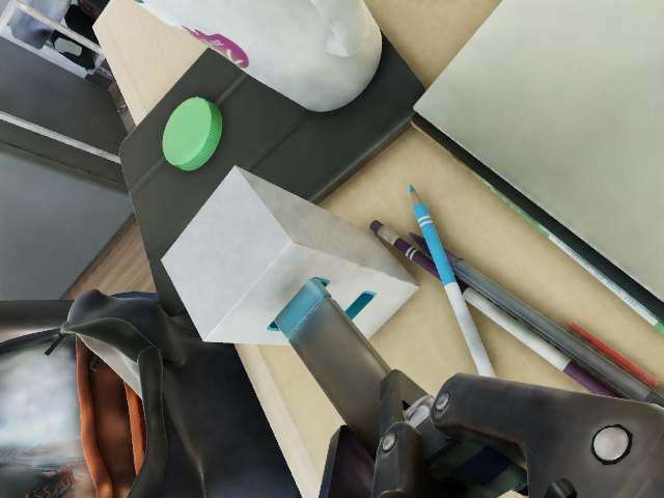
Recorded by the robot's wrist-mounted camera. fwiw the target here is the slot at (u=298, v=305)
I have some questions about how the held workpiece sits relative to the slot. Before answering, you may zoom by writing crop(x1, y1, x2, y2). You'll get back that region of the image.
crop(180, 170, 460, 450)
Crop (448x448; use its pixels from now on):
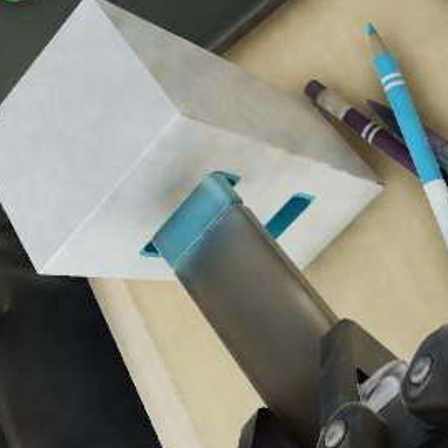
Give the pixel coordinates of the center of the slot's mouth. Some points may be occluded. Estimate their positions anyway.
(190, 216)
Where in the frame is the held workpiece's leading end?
(185, 206)
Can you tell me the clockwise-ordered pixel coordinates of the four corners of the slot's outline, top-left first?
(211, 173), (238, 180), (170, 254), (141, 251)
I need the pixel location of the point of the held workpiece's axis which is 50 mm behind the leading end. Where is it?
(310, 371)
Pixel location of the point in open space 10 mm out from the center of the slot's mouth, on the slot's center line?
(209, 243)
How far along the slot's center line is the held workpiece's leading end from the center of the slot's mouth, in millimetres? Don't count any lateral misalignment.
6.1 mm
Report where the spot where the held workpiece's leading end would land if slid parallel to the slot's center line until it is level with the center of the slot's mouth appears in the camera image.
(173, 188)
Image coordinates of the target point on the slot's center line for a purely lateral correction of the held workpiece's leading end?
(201, 232)
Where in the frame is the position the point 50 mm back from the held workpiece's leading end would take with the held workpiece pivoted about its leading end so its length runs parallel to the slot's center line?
(303, 376)
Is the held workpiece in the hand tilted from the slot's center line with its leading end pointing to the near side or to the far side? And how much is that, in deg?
0°
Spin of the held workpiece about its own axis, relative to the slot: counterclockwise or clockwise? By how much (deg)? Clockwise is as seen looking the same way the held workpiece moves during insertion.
Clockwise, 1°
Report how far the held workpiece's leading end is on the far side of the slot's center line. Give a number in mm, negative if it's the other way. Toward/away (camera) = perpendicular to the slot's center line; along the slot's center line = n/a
-17.1
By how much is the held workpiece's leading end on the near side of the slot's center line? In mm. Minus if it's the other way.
17.1
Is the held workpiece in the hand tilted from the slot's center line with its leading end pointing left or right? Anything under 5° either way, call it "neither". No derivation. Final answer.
neither
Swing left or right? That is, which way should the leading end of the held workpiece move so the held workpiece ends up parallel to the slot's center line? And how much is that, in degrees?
Right, 2°
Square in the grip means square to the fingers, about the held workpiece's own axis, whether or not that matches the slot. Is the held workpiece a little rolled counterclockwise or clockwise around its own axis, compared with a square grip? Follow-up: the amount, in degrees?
Clockwise, 2°
